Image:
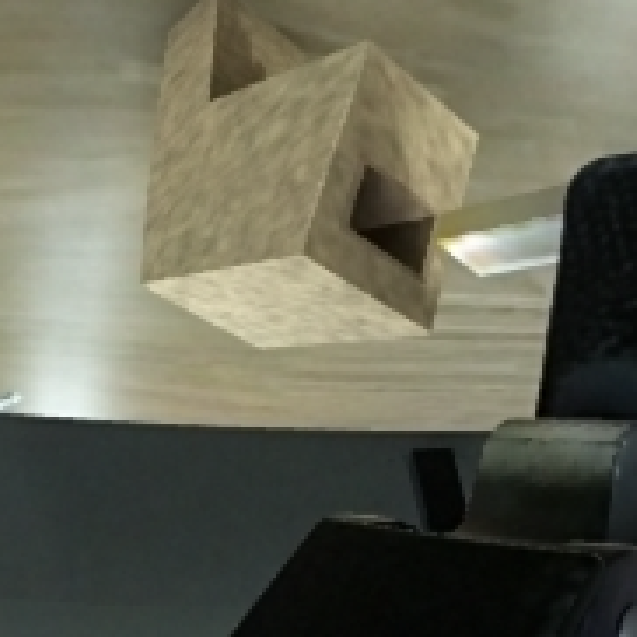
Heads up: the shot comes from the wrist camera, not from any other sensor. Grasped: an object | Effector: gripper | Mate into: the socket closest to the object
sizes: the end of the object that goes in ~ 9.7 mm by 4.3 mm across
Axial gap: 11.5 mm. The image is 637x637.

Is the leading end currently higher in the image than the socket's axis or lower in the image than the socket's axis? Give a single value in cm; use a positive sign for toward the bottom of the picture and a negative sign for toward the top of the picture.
+0.48

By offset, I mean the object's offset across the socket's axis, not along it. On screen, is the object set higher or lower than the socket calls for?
lower

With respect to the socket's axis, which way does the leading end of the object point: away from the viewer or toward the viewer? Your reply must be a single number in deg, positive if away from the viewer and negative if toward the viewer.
-3

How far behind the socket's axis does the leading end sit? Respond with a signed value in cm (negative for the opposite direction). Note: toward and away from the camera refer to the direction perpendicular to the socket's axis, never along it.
-0.08

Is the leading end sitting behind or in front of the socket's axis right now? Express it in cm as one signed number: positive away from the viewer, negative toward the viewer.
-0.08

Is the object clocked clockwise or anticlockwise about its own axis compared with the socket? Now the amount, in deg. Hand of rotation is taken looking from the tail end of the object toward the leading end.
Clockwise, 6°

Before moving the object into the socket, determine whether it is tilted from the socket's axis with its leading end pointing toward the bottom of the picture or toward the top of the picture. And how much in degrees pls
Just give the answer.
Down, 2°

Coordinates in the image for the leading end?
[457, 246]

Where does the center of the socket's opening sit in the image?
[394, 220]

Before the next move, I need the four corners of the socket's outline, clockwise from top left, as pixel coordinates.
[366, 163], [436, 215], [421, 275], [347, 226]

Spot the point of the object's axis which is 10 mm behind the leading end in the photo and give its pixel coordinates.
[519, 232]

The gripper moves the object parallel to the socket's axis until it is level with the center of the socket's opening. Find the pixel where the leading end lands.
[396, 255]
